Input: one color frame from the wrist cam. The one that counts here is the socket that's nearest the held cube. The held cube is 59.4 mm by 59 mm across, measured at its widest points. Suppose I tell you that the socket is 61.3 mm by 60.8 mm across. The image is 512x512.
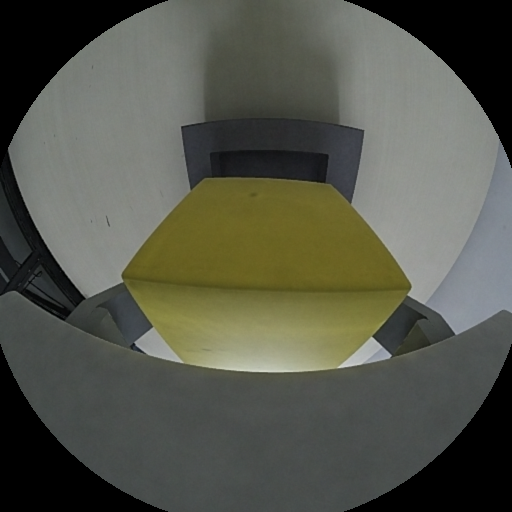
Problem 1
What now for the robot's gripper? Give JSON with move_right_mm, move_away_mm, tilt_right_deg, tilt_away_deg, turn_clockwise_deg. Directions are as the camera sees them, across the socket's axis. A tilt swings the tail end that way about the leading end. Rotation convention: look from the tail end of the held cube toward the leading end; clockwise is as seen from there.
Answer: {"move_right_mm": 1.7, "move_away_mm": -9.8, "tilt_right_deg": -1, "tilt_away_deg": 2, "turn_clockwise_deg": -2}

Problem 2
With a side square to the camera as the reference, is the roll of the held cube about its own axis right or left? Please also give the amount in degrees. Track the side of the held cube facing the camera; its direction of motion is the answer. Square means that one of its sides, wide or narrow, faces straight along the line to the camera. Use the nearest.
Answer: right, 3°

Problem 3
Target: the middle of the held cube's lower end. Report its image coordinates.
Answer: (265, 233)

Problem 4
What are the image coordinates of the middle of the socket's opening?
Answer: (268, 204)

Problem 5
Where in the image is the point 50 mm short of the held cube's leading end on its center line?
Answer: (264, 317)

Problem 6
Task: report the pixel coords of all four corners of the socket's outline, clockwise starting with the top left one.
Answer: (209, 152), (329, 154), (313, 248), (222, 246)

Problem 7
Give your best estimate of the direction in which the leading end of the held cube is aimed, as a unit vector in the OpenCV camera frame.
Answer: [0.04, -0.63, 0.78]

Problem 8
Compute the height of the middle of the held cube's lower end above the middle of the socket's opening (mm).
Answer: 15.4 mm

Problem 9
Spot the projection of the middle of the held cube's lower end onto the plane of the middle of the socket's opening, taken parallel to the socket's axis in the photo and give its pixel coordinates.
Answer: (265, 219)

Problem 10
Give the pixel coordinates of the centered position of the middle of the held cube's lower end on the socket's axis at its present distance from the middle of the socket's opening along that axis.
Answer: (268, 217)

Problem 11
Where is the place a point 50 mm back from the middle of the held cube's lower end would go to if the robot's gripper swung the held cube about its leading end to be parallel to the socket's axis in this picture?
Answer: (261, 320)

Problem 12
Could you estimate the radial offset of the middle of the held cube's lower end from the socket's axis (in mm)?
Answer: 9.9 mm
